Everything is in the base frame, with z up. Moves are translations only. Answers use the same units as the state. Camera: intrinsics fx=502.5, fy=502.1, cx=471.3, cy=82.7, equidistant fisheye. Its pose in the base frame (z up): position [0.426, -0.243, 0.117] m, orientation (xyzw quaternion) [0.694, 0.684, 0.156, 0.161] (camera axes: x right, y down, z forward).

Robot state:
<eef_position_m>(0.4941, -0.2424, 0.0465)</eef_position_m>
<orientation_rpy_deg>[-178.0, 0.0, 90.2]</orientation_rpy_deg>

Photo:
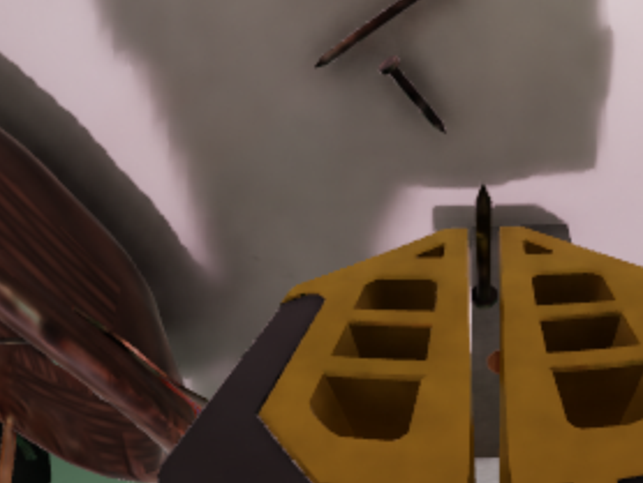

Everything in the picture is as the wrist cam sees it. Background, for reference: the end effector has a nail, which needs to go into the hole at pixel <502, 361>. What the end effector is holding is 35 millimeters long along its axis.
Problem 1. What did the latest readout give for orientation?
[-178.0, 0.0, 90.2]
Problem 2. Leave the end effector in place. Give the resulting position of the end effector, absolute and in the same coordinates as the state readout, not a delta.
(0.4941, -0.2424, 0.0465)
